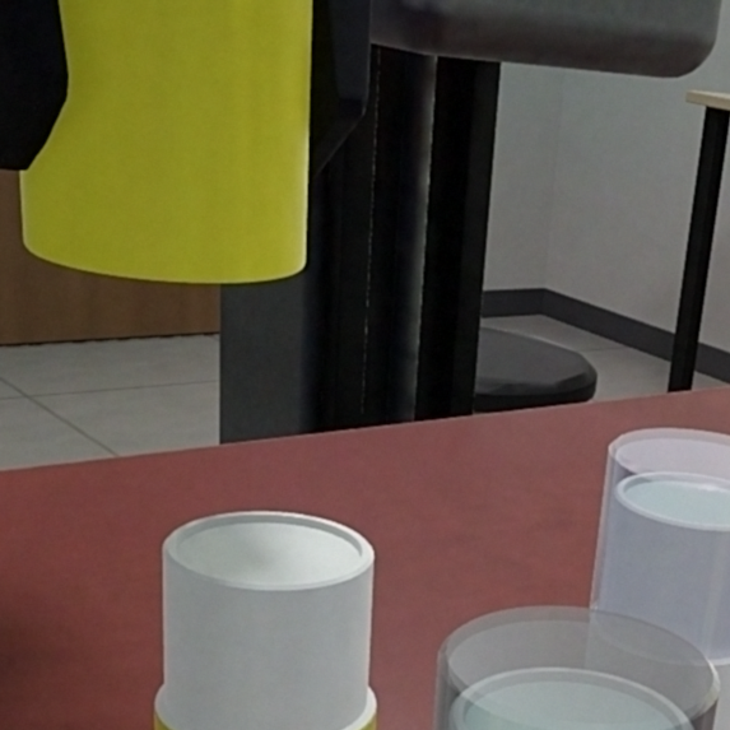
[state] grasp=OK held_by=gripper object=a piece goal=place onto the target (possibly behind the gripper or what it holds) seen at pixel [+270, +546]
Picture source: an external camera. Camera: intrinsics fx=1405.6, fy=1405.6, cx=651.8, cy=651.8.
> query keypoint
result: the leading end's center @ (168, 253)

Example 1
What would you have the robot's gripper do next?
Shift the piece 9.9 mm right and 6.3 mm away from the camera. Then push it straight on.
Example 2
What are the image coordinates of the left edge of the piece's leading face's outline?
(24, 241)
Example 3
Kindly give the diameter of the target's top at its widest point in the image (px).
210 px
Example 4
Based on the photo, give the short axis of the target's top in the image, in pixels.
75 px
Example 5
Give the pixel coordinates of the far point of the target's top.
(267, 510)
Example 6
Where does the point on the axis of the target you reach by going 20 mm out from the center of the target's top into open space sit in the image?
(273, 367)
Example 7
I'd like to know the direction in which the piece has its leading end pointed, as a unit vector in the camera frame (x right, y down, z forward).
[-0.13, 0.90, 0.42]
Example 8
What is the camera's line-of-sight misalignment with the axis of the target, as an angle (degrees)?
68°
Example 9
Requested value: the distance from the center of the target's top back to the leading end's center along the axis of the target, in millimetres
32.0 mm
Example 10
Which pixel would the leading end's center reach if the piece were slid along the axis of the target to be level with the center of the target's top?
(173, 566)
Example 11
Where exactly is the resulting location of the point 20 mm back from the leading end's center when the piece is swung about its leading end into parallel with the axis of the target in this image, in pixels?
(165, 24)
